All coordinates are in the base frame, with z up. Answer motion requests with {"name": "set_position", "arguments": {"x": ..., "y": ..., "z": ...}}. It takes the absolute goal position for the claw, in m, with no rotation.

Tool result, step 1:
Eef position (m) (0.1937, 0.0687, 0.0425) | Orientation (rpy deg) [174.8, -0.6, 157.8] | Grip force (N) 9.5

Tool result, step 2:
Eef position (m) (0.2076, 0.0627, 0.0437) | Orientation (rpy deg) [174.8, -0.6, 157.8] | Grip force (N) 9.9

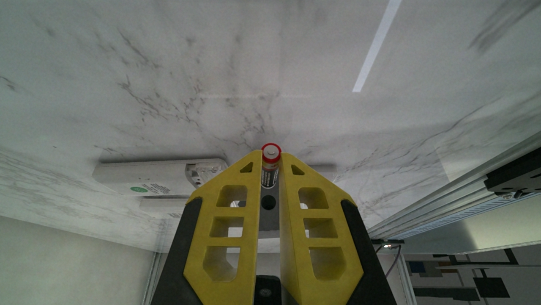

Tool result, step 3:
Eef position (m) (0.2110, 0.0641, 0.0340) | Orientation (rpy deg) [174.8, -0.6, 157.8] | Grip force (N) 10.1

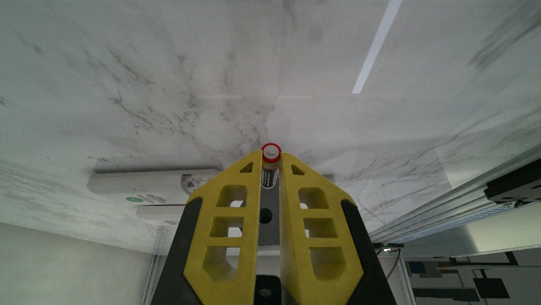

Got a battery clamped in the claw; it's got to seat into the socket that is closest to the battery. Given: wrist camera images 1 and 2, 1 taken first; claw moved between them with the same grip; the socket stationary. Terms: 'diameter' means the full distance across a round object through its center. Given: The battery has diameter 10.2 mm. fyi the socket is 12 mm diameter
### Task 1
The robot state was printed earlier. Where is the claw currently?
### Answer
(0.2110, 0.0641, 0.0340)
